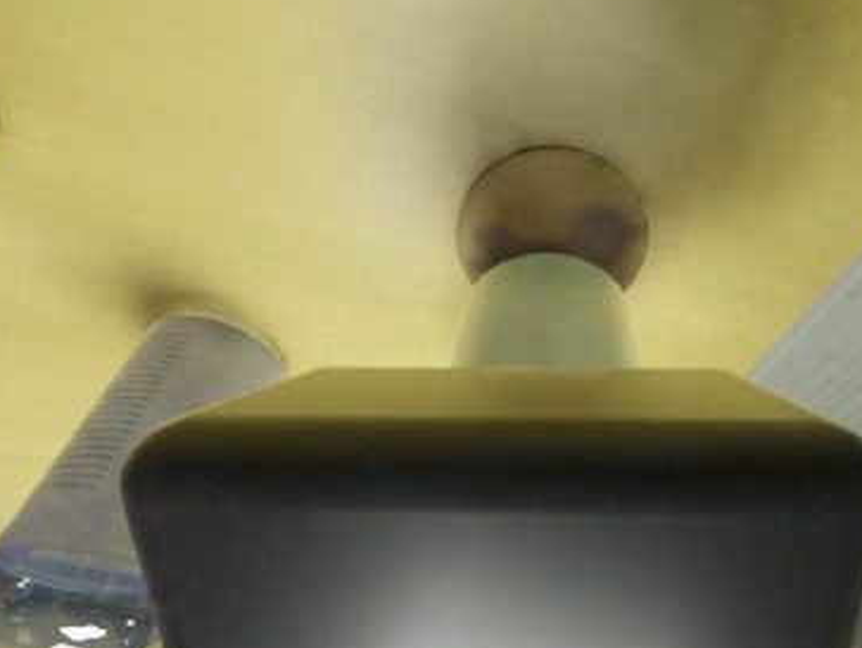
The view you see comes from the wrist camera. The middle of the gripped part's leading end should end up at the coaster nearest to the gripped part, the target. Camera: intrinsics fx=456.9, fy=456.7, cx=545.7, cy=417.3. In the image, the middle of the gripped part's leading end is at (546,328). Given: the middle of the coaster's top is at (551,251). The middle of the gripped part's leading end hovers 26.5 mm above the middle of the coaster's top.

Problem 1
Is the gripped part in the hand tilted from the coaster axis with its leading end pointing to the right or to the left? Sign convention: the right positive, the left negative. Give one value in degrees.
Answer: 0.1
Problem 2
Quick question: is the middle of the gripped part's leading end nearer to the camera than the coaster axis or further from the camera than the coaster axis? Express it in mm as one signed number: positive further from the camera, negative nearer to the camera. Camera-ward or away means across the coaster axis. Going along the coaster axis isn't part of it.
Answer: 23.9
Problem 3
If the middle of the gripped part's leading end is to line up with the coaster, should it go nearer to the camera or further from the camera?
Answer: Nearer
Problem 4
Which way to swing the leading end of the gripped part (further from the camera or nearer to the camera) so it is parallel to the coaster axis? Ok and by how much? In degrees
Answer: Nearer, 4.4 degrees
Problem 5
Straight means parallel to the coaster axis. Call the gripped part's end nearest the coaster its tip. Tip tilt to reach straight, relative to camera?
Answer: 4.4° toward the camera.
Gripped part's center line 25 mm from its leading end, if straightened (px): (546,367)
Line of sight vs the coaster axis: 33.6 degrees
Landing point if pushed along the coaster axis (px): (547,292)
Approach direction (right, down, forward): [0.01, -0.81, 0.59]
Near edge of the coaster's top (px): (553,148)
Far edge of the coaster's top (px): (550,324)
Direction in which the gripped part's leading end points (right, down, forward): [0.01, -0.76, 0.65]
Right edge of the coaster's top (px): (648,251)
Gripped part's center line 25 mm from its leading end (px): (546,364)
